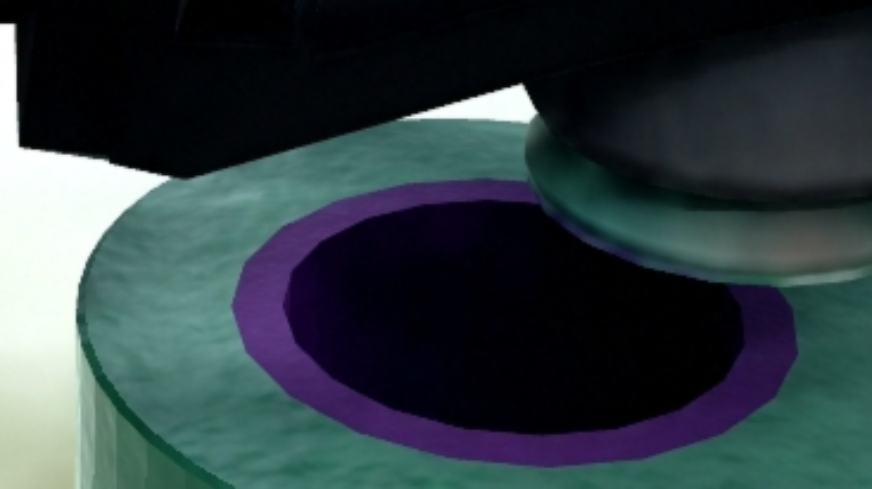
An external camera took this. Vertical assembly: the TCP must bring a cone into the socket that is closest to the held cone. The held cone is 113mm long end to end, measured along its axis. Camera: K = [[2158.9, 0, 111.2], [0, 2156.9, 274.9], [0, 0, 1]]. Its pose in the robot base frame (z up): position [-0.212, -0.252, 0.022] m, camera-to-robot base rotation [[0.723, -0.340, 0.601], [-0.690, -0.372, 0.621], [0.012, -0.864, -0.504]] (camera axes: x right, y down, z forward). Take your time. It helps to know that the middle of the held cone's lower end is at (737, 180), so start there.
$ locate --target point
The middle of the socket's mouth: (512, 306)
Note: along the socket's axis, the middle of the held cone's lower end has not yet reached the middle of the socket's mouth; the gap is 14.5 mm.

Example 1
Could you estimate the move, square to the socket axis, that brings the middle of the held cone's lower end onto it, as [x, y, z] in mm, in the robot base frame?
[-21.6, 14.0, 0.0]

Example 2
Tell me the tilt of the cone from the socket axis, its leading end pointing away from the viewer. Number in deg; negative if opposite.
0

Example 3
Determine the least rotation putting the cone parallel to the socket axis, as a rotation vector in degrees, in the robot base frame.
[1, 1, 0]

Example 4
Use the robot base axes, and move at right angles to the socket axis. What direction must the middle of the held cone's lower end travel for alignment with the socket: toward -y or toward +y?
+y

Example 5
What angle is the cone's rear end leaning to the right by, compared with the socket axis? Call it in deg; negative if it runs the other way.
-1

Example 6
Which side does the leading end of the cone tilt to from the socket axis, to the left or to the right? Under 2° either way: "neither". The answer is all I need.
neither

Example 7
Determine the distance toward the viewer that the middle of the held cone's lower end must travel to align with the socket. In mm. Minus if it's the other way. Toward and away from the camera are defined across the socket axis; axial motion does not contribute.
11.4

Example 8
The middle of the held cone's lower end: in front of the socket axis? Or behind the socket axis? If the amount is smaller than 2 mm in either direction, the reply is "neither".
behind

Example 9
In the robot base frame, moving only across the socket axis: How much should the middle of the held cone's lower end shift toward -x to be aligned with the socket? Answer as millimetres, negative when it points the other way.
21.6

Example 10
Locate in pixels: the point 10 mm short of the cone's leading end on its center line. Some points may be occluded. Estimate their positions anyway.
(749, 103)

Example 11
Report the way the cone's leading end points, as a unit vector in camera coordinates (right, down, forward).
[0.01, 0.86, 0.51]

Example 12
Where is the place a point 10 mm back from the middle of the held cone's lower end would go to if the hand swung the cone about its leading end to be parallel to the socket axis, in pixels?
(750, 103)

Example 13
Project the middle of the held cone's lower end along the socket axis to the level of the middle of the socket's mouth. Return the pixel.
(717, 288)
